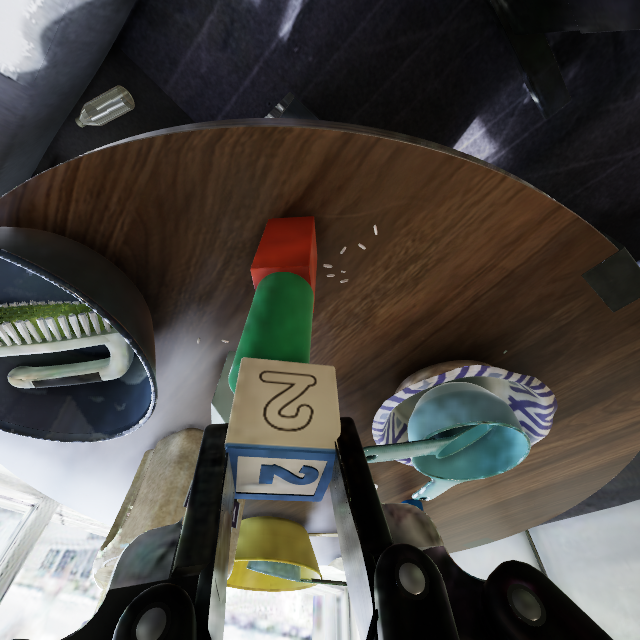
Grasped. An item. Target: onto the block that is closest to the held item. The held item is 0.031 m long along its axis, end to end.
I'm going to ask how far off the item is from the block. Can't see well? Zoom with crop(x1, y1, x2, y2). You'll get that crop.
crop(220, 330, 410, 520)
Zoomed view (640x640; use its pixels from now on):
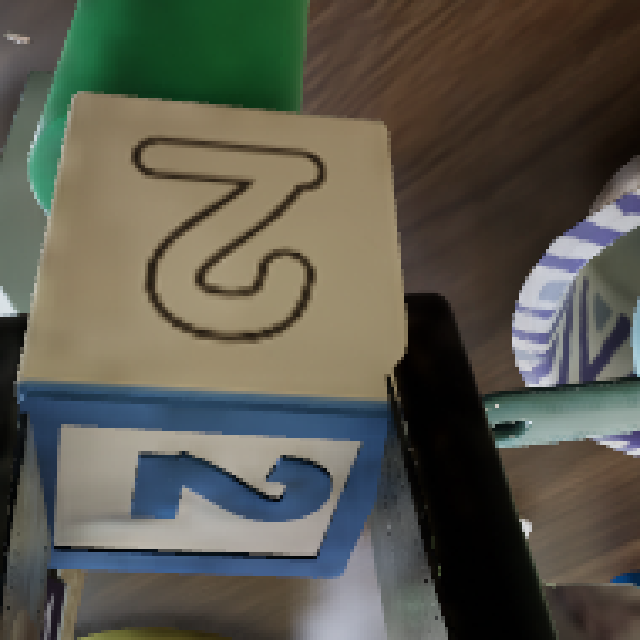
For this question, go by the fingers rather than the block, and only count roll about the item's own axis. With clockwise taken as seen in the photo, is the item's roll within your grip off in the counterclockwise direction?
No
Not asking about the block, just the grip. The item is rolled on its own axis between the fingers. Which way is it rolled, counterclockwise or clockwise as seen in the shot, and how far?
Clockwise, 6°
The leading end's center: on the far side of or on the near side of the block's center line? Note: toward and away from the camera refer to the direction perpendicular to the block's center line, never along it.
near side
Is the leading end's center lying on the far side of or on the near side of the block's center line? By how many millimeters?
near side, 3.2 mm
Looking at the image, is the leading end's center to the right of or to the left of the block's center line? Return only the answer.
right
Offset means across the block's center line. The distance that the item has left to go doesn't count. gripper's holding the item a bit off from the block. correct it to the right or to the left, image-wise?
to the left
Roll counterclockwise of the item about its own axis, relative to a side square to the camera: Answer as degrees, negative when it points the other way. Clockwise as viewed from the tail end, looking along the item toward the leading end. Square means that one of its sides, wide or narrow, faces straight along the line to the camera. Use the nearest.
-5
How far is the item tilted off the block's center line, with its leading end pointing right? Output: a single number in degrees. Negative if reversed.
-4
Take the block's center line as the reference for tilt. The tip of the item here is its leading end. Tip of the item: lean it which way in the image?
Right
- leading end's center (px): [215, 201]
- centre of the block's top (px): [160, 194]
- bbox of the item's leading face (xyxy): [63, 85, 388, 295]
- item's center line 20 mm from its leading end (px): [206, 377]
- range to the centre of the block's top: 12.4 cm
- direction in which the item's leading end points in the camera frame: [-0.04, -0.64, 0.77]
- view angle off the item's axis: 52°
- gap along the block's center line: 2.4 mm
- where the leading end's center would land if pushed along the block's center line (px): [218, 183]
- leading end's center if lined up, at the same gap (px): [157, 212]
